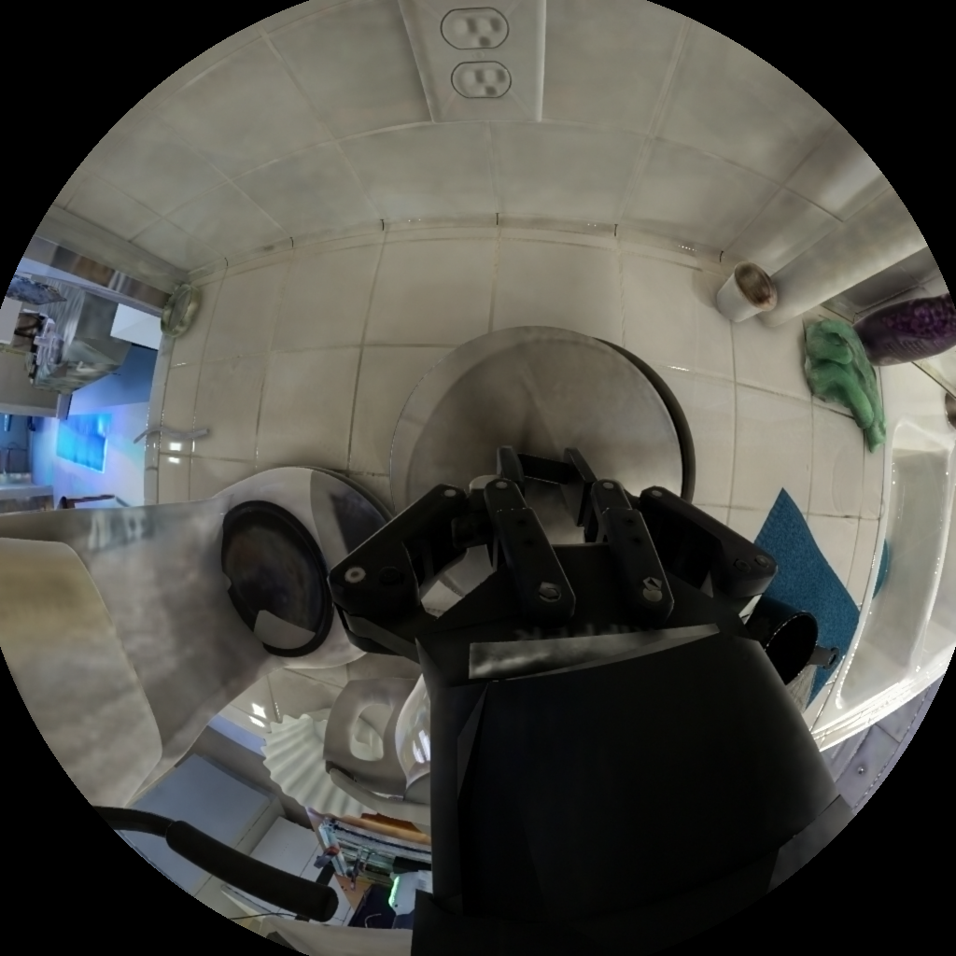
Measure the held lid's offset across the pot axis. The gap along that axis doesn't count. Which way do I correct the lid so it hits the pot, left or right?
right
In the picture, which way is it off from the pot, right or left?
left
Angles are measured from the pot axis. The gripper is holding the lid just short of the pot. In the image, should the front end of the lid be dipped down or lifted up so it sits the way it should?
up
